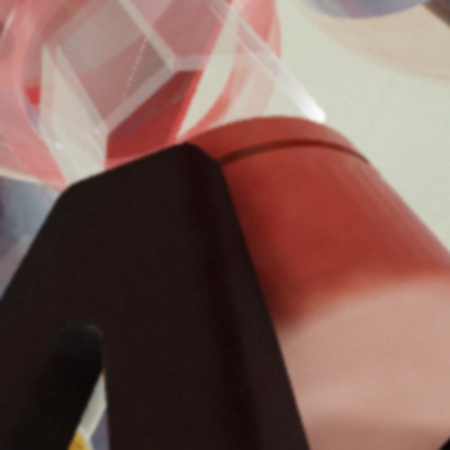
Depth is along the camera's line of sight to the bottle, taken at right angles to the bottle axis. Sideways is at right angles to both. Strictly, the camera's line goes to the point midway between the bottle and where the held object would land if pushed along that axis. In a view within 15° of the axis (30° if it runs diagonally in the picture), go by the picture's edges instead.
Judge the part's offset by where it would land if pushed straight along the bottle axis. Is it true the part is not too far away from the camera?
No
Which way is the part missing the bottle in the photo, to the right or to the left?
It's missing it to the left.
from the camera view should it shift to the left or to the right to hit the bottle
to the right
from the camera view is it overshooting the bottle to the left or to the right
to the left
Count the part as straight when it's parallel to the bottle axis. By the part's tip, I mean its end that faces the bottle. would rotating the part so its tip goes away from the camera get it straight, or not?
yes
